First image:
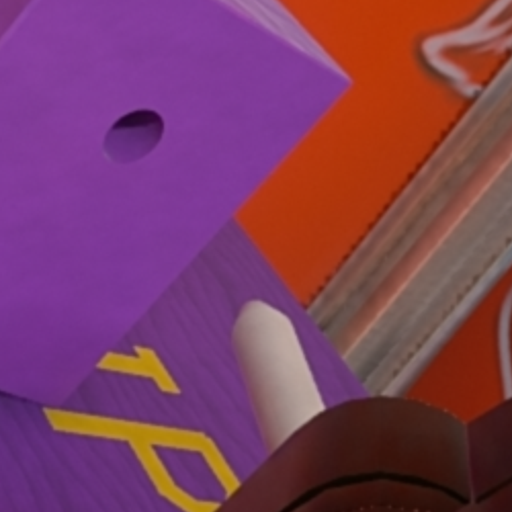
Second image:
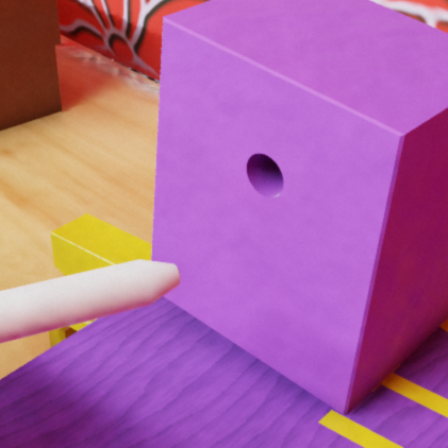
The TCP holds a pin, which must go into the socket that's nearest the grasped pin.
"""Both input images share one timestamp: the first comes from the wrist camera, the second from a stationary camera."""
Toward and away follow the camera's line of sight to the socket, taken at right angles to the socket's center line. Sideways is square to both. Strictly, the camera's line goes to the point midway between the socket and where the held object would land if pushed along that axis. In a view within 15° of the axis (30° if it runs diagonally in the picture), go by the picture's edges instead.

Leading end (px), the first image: (253, 311)
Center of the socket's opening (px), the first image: (133, 136)
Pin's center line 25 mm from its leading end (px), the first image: (293, 422)
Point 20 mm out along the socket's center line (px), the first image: (200, 227)
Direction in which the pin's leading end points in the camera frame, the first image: [-0.05, -0.44, 0.89]
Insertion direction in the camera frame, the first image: [-0.39, -0.61, 0.69]
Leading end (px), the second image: (177, 274)
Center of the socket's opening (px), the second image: (264, 175)
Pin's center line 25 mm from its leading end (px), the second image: (28, 310)
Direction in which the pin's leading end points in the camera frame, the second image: [0.86, -0.17, 0.49]
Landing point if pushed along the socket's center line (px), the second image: (289, 203)
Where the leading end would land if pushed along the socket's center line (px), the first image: (148, 168)
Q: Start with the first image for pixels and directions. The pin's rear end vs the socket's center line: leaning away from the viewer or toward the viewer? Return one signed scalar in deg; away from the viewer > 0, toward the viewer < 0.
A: -23
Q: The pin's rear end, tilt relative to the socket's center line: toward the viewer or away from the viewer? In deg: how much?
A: Toward, 23°
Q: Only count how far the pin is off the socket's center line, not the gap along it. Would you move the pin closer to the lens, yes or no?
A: Yes
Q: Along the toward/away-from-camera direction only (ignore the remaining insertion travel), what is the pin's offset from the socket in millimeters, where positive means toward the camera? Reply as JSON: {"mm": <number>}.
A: {"mm": -7.4}
